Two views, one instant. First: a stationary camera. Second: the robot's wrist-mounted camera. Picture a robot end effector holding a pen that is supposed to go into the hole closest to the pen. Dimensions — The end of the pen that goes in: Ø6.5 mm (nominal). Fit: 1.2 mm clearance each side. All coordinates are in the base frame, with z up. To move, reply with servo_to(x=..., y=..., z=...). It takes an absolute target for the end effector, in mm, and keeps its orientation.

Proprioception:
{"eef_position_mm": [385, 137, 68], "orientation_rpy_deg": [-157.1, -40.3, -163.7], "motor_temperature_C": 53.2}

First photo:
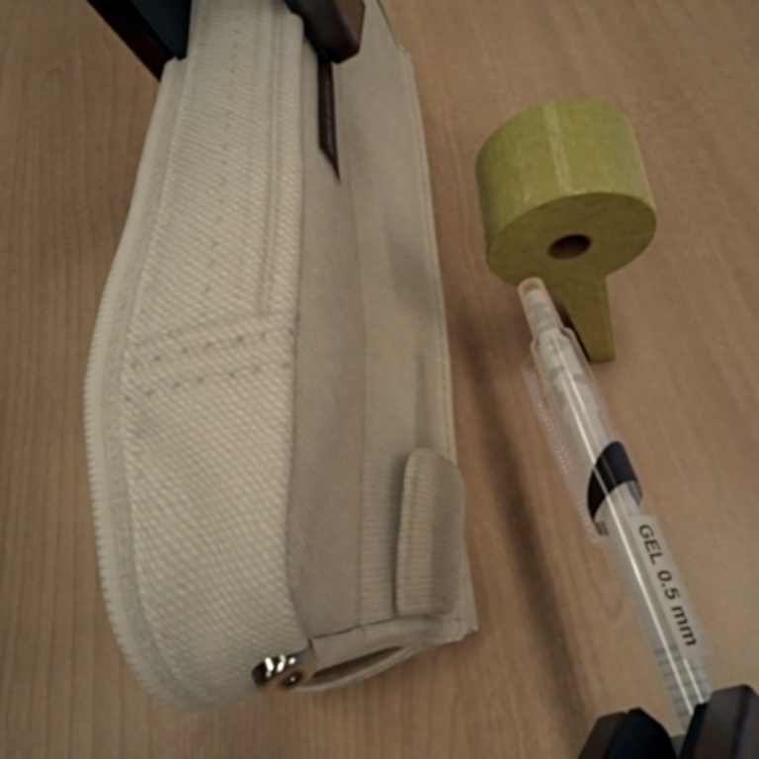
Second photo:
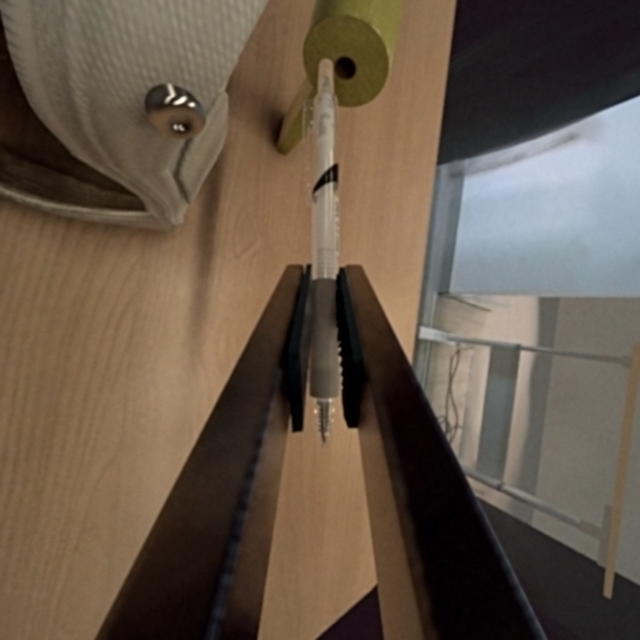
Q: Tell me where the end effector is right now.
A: [385, 137, 68]

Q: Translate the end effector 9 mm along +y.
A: servo_to(x=385, y=146, z=68)
